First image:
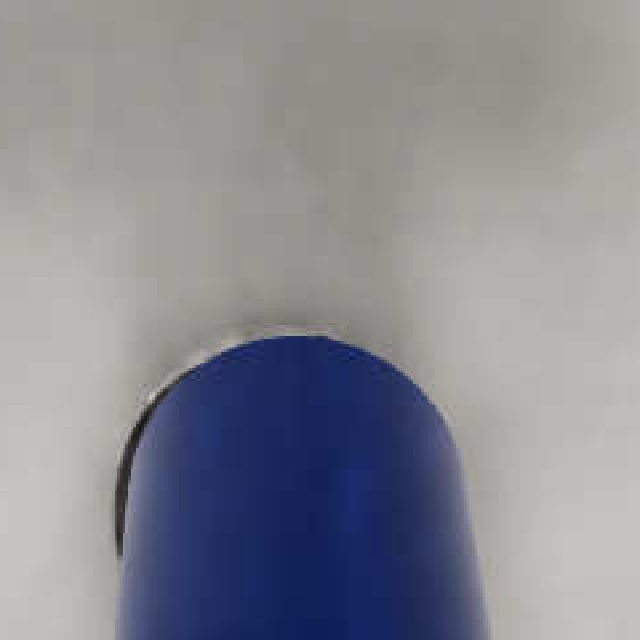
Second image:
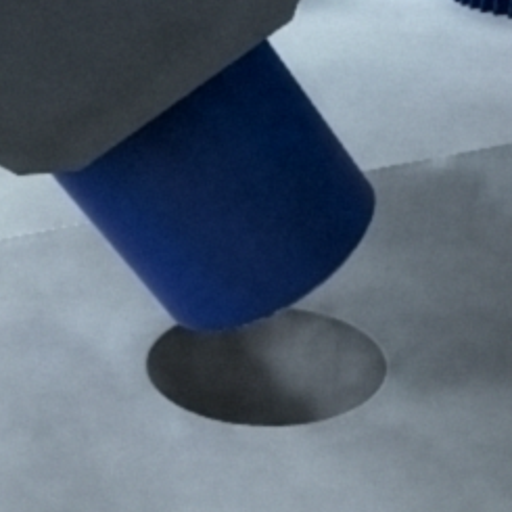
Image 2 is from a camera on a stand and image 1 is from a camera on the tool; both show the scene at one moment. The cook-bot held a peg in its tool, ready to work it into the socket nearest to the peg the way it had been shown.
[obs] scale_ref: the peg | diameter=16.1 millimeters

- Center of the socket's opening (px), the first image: (279, 509)
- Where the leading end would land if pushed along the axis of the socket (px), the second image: (267, 359)
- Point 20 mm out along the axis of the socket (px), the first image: (319, 500)
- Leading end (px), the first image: (297, 496)
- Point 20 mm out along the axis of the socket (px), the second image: (262, 107)

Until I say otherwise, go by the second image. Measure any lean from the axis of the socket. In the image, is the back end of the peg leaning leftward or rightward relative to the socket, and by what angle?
Leftward, 31°

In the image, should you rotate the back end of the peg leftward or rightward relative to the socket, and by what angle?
Rightward, 31°
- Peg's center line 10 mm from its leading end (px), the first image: (301, 628)
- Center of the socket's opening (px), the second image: (261, 359)
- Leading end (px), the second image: (268, 254)
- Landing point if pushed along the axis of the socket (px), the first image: (281, 500)
